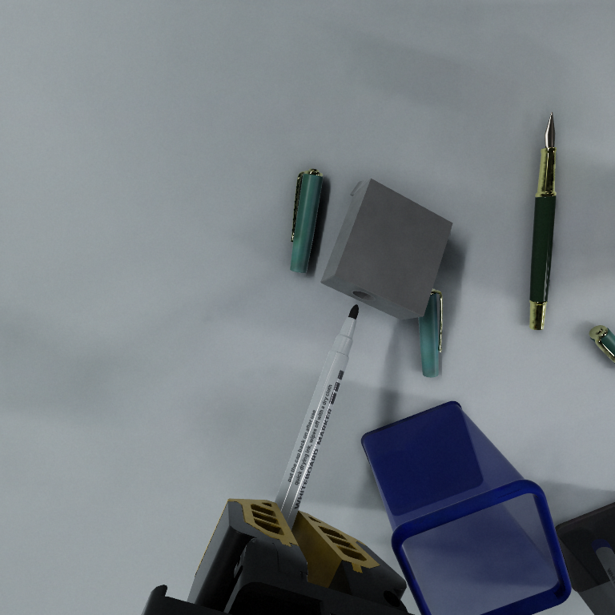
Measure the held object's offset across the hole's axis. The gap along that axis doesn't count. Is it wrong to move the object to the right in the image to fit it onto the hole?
No
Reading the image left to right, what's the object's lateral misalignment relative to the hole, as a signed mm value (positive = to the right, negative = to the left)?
-2 mm
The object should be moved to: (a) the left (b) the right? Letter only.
b
